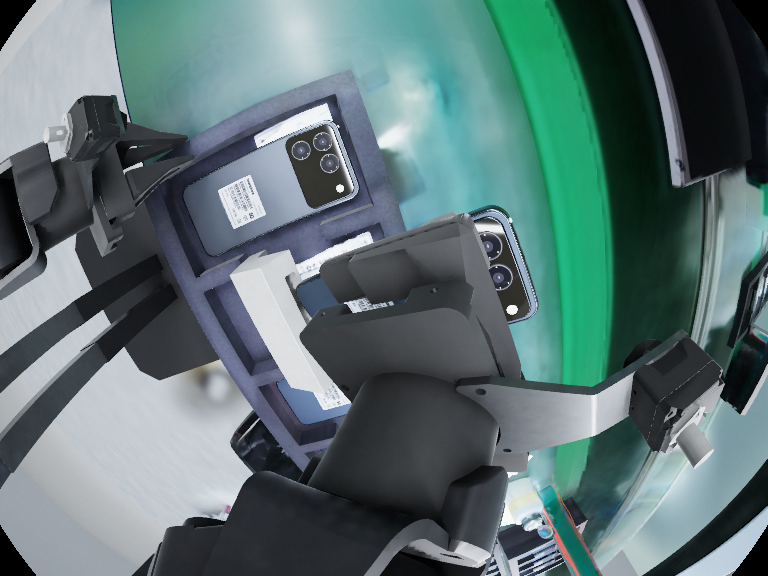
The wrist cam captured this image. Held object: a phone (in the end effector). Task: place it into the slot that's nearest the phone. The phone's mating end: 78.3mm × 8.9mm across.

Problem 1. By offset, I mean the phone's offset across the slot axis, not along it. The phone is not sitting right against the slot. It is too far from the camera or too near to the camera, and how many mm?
Too far from the camera, by 6.6 mm.
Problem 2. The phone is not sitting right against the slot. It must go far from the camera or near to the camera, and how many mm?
Near to the camera, by 6.6 mm.
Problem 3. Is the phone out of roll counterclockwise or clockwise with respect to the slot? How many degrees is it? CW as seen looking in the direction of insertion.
Counterclockwise, 6 degrees
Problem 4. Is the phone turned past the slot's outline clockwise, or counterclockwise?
counterclockwise
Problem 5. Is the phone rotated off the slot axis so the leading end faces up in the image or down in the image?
Down
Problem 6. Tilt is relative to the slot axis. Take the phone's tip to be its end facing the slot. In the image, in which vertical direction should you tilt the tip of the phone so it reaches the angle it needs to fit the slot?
Up
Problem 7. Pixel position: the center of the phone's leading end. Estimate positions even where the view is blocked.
x=320, y=324
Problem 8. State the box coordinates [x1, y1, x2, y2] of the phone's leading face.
[295, 292, 343, 355]
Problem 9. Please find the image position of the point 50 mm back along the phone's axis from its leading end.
x=370, y=310
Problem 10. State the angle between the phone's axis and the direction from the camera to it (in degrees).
47 degrees
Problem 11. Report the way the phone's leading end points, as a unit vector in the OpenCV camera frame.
[-0.82, 0.28, 0.50]
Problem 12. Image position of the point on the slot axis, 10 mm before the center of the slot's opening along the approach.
x=319, y=319
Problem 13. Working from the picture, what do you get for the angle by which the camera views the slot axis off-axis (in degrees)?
44 degrees
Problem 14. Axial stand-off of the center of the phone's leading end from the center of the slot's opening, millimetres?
4.8 mm
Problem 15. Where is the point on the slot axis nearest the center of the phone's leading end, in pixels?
x=314, y=319
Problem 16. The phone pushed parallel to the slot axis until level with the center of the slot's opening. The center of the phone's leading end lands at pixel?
x=316, y=324
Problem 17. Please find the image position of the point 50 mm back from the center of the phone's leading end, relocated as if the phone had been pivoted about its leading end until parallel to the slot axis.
x=371, y=324
